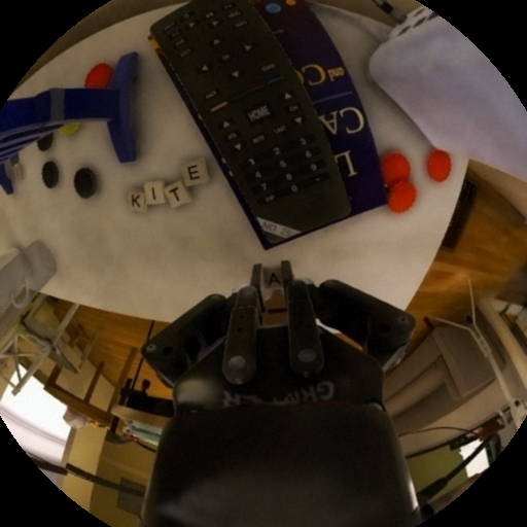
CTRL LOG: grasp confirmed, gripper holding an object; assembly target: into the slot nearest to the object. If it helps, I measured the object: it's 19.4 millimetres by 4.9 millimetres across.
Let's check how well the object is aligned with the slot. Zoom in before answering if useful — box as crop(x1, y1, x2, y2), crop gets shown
crop(200, 230, 310, 340)
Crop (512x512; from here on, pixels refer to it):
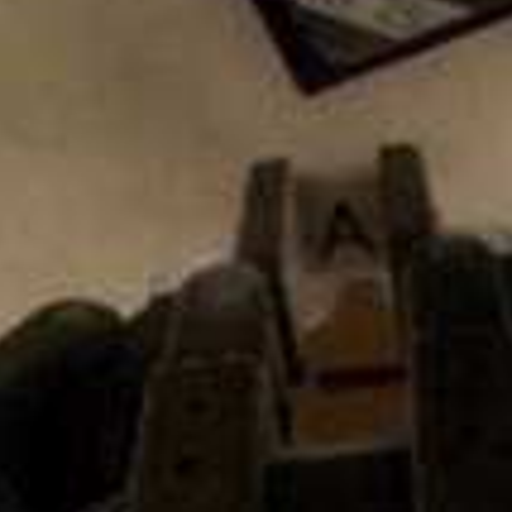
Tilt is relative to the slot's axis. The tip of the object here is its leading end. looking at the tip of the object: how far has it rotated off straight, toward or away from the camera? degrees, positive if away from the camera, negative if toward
-7°
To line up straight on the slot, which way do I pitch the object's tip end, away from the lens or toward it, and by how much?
Away from the lens, 7°
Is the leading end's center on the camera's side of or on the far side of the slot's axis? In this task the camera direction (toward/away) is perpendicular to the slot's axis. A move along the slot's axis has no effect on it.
Camera's side
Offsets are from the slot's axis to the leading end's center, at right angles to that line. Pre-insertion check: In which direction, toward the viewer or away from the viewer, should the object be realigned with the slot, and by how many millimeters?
Away from the viewer, 4.4 mm
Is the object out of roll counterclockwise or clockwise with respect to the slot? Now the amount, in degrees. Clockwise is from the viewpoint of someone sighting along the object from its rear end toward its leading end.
1° counterclockwise
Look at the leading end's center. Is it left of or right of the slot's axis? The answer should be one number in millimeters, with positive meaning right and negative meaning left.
0.2
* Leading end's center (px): (351, 268)
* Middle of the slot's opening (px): (364, 377)
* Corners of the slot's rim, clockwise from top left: (315, 371), (413, 362), (415, 382), (315, 392)
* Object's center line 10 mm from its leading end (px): (344, 220)
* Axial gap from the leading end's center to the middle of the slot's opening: 33.7 mm
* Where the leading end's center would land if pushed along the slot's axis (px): (367, 392)
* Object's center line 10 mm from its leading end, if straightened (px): (345, 224)
